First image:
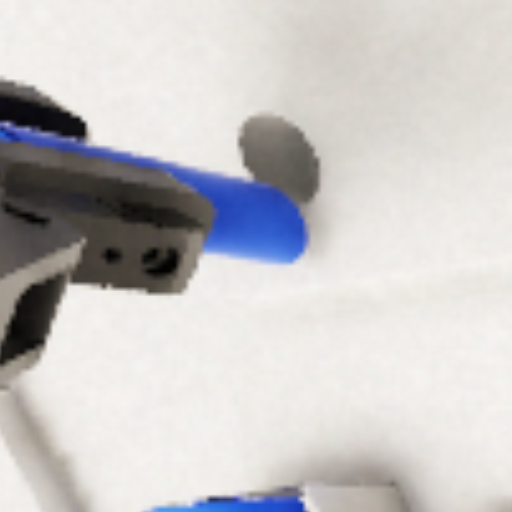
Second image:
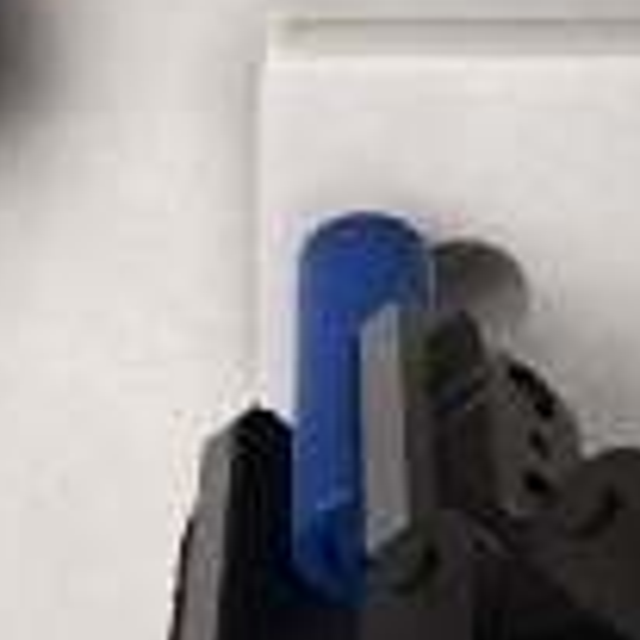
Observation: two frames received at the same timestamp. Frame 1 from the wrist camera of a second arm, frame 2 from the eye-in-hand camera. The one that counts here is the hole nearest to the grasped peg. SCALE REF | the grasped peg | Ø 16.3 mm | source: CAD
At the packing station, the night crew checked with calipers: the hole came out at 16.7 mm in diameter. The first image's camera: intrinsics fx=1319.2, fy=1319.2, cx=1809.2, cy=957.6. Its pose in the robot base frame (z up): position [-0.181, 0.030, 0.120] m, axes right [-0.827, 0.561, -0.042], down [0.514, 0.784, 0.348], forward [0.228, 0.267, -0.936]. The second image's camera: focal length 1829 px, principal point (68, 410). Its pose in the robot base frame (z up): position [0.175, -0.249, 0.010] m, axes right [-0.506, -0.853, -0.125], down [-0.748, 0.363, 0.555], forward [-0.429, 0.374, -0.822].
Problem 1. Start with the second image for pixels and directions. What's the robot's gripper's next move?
Tilt the grasped peg's tail end 7° closer to the camera, pivoting on its leading end. Shift the grasped peg 11.3 mm right and 7.5 mm farther from the camera. Then guide it straight in.

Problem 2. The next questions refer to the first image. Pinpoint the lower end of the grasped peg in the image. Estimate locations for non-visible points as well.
(266, 224)

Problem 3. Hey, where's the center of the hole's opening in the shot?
(279, 158)

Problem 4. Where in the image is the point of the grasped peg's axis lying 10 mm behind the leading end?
(216, 214)

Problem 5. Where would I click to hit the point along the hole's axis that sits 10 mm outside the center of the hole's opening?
(224, 148)

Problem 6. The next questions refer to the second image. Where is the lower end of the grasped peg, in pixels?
(363, 266)

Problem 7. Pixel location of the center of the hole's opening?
(460, 301)

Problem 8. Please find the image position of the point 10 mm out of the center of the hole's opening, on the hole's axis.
(464, 344)

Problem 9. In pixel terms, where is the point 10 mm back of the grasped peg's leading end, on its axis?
(365, 316)

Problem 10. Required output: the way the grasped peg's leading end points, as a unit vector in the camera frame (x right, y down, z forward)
[0.10, -0.65, 0.75]

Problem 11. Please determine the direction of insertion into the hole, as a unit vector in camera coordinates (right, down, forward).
[0.12, -0.56, 0.82]

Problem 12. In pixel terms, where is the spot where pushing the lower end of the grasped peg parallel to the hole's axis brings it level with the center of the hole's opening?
(363, 254)

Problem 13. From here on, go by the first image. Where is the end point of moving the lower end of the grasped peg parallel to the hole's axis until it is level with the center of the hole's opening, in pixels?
(281, 226)

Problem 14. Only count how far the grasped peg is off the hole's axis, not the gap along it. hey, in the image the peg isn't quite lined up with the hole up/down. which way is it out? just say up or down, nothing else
down

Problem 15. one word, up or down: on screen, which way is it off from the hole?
down
